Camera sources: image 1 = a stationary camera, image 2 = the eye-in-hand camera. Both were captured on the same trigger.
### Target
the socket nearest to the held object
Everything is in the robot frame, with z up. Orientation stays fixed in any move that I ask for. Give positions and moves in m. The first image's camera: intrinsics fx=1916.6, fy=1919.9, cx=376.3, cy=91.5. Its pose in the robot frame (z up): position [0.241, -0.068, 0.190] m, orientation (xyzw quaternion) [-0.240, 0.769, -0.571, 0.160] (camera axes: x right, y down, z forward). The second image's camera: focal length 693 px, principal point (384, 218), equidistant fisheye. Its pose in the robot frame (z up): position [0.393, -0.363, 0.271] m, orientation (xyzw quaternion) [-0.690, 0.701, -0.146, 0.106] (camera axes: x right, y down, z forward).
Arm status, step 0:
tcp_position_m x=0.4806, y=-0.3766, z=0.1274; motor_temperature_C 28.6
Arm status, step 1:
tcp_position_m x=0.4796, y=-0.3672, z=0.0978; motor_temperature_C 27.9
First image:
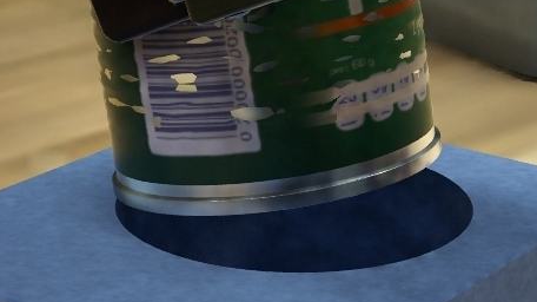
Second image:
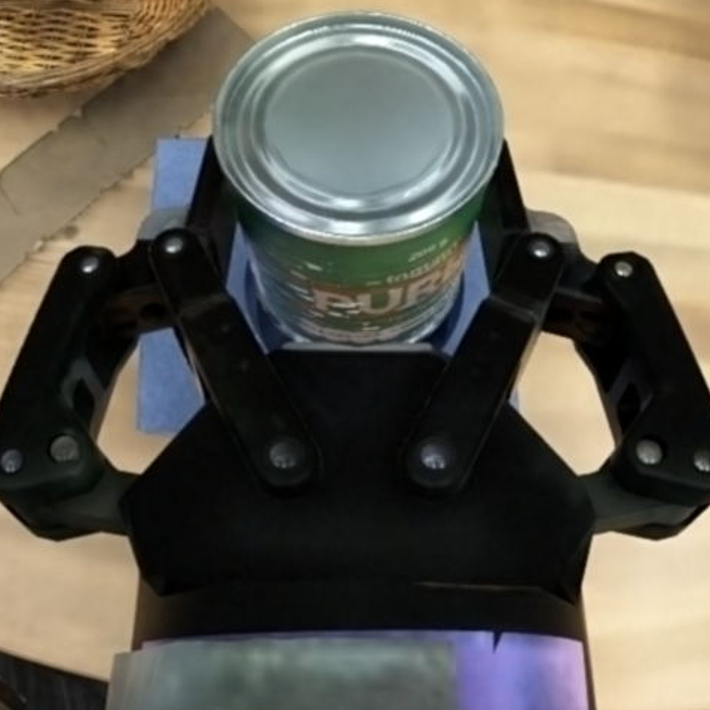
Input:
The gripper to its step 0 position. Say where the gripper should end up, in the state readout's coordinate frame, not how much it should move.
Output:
x=0.4806, y=-0.3766, z=0.1274
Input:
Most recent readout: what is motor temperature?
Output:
27.9 C
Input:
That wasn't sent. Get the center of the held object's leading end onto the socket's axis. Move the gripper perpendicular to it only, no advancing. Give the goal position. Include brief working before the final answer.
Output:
Now at x=0.4796, y=-0.3672, z=0.0978
Move by x=-0.0048, y=0.0008, z=0.0000
x: 0.4796 - 0.0048 = 0.4748
y: -0.3672 + 0.0008 = -0.3664
z: 0.0978 + 0.0000 = 0.0978
So: x=0.4748, y=-0.3664, z=0.0978
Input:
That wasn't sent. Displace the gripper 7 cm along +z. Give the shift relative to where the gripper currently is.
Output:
x=0.0000, y=0.0000, z=0.0700
